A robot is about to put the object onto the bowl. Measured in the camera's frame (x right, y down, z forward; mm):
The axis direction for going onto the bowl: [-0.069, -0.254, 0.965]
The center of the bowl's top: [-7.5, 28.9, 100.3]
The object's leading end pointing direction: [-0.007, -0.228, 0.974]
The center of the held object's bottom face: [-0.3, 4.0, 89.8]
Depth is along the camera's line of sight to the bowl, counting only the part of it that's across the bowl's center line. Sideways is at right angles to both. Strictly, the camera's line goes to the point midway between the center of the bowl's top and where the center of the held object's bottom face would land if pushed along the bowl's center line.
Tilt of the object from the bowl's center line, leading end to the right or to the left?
right

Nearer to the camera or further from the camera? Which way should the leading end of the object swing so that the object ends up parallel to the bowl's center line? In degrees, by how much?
2° nearer

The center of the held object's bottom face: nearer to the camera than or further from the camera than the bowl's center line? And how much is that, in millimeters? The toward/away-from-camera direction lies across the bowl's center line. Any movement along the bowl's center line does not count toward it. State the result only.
26 mm nearer

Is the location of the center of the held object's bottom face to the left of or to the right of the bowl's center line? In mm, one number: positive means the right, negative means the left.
8
